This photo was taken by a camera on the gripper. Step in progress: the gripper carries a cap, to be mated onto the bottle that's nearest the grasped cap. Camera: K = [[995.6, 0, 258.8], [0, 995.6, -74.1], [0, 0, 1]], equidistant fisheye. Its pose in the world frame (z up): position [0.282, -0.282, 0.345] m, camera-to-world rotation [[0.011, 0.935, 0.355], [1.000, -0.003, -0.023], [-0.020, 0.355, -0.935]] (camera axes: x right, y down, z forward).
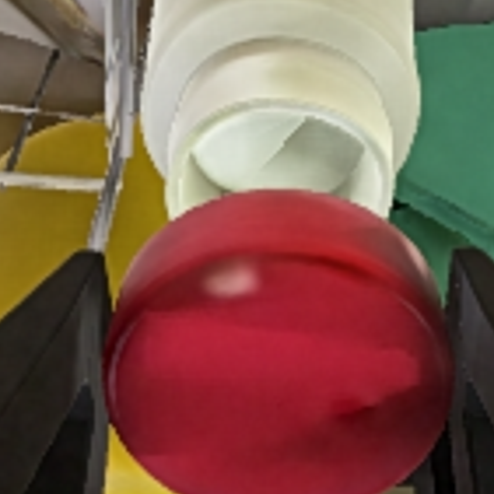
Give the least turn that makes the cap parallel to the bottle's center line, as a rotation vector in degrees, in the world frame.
[0, 10, 0]
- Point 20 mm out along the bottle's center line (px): [278, 290]
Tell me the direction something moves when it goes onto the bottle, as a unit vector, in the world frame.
[0.00, 0.00, -1.00]
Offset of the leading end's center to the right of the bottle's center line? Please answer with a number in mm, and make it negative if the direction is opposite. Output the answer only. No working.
0.1
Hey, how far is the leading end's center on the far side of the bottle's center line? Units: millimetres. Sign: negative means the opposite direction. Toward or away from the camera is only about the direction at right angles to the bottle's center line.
-2.2
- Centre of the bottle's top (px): [279, 197]
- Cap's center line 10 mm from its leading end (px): [278, 381]
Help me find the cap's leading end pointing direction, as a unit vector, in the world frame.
[0.18, 0.00, -0.98]
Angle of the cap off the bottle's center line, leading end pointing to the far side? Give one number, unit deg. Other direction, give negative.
10.3
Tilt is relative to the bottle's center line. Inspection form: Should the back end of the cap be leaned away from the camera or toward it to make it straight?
The back end should be leaned 10.3° away from the camera.
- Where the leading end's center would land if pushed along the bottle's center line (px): [280, 185]
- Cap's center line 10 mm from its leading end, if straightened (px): [278, 393]
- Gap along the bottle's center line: 29.9 mm
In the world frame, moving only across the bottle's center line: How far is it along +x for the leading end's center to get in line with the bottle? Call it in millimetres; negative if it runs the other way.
2.2
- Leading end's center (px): [279, 331]
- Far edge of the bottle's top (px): [278, 284]
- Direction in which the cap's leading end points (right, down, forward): [0.03, -0.18, 0.98]
